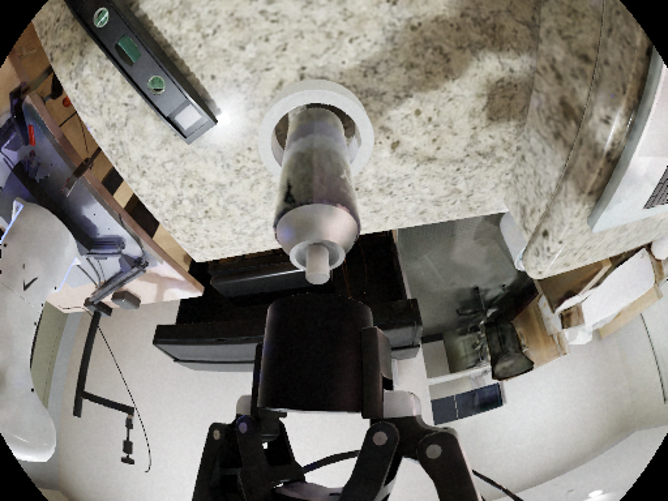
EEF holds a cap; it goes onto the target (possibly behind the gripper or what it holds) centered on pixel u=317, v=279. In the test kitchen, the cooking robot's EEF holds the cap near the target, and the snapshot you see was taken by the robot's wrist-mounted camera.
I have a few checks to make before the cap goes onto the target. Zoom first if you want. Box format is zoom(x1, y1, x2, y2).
zoom(220, 230, 400, 410)
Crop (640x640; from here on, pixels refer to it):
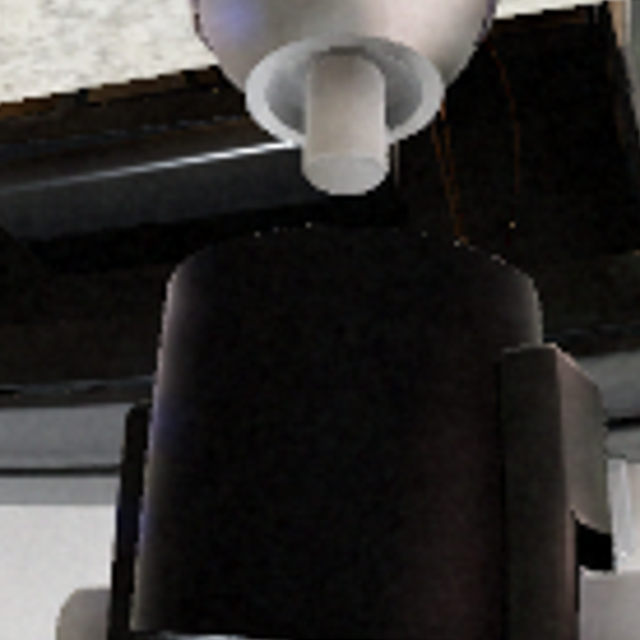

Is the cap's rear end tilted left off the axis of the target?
Yes

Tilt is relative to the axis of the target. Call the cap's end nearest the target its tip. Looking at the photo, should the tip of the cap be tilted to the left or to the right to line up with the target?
To the left.

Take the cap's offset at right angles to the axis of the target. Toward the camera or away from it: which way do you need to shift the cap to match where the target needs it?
Toward

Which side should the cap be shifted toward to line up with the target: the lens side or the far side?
the lens side
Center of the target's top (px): (346, 177)
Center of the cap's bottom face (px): (353, 309)
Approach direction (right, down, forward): [-0.06, -0.79, 0.60]
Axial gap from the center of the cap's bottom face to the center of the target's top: 17.7 mm
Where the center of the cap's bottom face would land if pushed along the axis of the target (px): (349, 199)
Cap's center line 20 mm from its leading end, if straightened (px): (358, 448)
